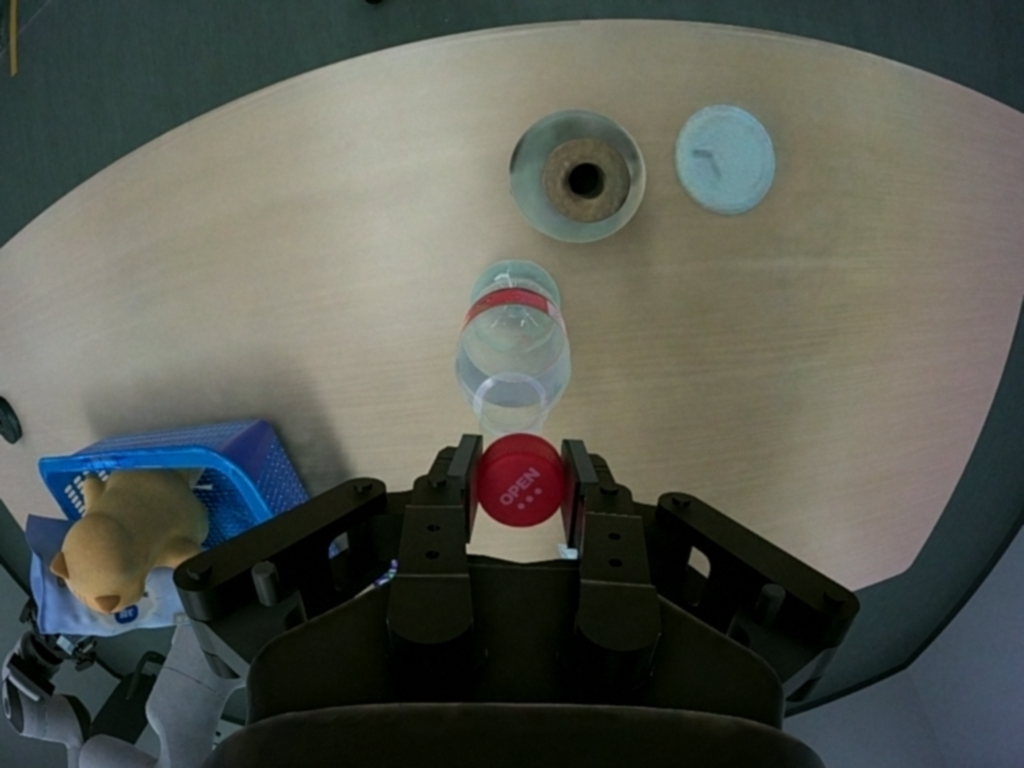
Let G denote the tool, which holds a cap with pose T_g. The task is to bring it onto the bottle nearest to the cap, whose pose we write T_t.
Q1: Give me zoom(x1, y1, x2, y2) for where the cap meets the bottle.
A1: zoom(390, 300, 630, 540)
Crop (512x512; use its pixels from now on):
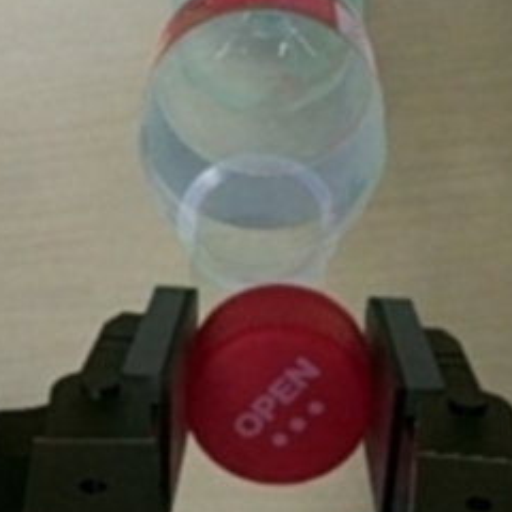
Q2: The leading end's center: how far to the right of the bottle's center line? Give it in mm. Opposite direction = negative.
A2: 4
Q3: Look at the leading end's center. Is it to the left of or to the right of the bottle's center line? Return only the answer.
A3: Right
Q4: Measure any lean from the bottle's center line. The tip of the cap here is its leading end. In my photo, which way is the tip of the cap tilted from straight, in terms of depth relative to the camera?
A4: Away from the camera
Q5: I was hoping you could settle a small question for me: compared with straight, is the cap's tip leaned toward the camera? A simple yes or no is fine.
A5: No
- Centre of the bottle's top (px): (258, 227)
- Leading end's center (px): (279, 365)
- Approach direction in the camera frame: [0.02, -0.49, 0.87]
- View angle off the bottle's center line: 33°
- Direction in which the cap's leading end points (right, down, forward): [0.03, -0.29, 0.96]
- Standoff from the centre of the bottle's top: 41 mm
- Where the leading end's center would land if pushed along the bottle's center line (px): (279, 230)
